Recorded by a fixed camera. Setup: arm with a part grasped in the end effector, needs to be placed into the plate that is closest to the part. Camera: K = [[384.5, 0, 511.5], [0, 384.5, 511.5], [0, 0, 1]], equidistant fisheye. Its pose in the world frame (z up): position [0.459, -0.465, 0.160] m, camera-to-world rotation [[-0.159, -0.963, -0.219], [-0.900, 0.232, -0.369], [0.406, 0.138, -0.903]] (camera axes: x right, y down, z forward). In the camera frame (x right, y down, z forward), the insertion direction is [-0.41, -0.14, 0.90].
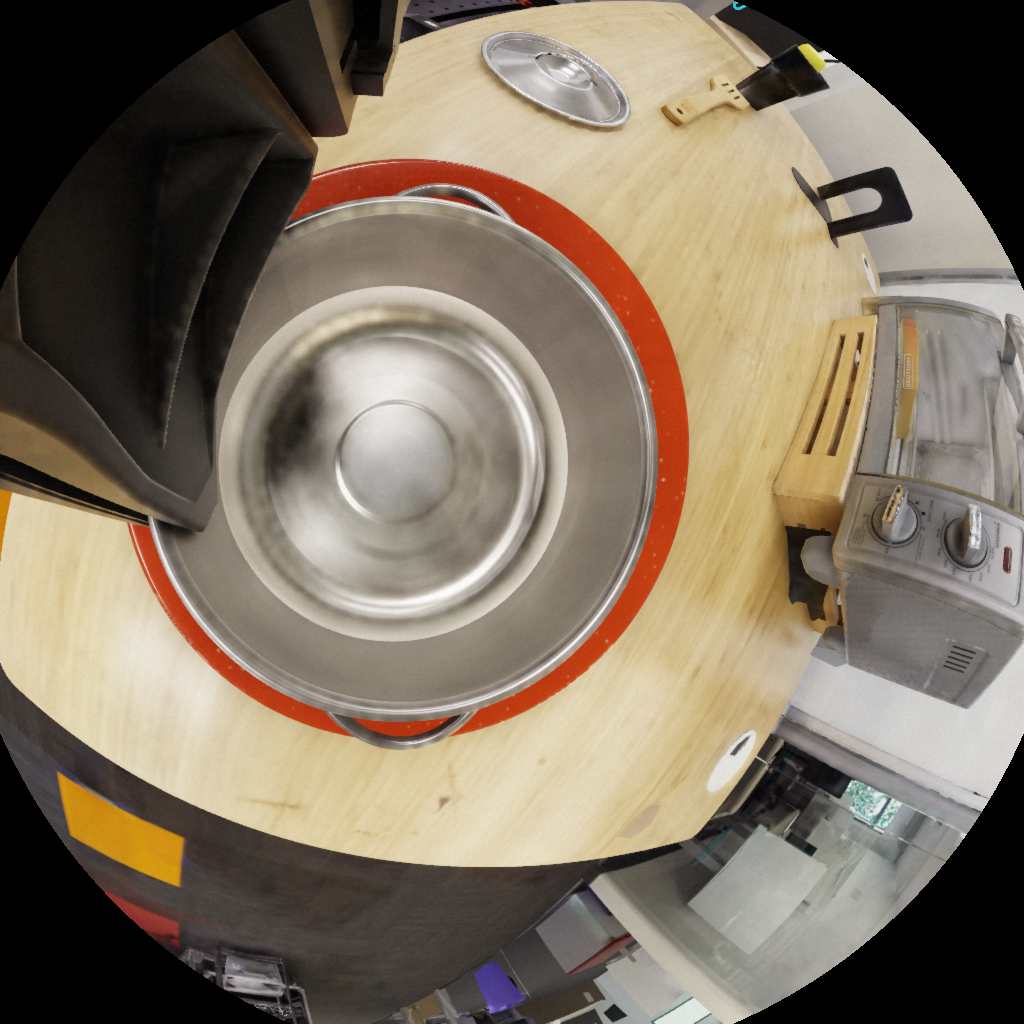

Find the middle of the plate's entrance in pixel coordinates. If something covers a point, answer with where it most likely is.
x=445, y=441
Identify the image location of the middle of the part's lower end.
x=397, y=461
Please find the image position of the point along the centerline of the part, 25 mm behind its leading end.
x=408, y=454
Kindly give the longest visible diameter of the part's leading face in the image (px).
286
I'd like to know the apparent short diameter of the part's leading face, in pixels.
280
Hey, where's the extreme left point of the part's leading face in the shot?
x=250, y=469
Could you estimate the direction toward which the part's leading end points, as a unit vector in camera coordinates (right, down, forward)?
[-0.40, -0.05, 0.91]
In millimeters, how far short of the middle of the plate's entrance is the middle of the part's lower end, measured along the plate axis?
Hard to tell when looking along the axis: probably 0 to 15 mm. A look from the side would help.
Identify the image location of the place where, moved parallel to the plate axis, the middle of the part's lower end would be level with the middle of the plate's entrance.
x=395, y=461
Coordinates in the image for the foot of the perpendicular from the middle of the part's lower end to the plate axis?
x=450, y=441
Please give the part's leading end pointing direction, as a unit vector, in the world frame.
[-0.09, 0.01, -1.00]
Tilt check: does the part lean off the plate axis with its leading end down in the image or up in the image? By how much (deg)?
5° down
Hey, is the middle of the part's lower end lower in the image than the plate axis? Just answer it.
Yes
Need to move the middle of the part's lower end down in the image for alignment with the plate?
No
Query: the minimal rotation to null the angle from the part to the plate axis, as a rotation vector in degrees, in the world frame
[-1, -5, 0]
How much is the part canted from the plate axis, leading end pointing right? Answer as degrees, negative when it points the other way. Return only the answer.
0
